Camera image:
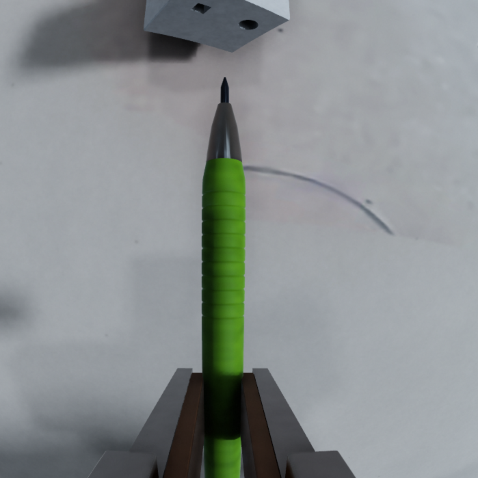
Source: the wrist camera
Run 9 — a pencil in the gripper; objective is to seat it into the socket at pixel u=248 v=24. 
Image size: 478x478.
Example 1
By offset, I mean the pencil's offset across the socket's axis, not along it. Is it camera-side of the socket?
Yes.

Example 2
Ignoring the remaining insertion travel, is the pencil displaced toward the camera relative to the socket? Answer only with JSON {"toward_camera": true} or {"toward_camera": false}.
{"toward_camera": true}

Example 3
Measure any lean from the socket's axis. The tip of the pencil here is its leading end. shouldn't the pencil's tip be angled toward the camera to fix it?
yes

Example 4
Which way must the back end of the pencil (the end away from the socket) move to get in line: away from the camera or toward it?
Away from the camera

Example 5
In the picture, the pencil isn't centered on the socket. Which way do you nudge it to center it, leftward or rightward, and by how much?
Rightward, 5.7 mm

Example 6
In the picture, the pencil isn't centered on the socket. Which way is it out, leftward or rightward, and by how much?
Leftward, 5.7 mm
